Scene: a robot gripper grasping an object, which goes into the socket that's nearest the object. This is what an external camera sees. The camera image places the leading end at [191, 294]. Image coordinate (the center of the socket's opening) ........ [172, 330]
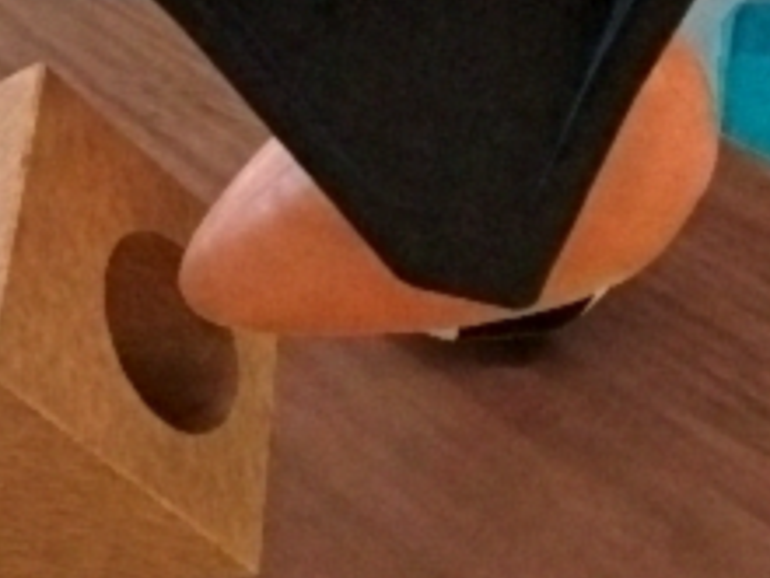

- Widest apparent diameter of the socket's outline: 215 px
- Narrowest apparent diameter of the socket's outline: 117 px
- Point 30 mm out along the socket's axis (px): [406, 247]
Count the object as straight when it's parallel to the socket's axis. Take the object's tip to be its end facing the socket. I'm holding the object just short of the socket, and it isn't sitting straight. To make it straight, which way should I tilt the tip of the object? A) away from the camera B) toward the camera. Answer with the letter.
B
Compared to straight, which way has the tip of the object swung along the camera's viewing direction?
Away from the camera
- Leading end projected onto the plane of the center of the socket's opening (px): [152, 308]
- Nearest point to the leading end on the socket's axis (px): [211, 317]
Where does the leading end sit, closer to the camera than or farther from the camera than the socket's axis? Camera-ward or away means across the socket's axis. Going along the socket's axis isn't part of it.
Closer
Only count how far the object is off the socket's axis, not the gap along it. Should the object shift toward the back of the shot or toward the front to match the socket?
Toward the back
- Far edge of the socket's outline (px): [226, 311]
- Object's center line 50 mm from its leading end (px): [607, 106]
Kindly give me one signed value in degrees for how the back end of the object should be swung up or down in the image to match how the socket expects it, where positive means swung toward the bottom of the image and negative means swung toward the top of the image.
+3°
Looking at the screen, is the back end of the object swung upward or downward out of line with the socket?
upward
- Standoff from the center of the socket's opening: 5 mm
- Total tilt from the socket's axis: 4°
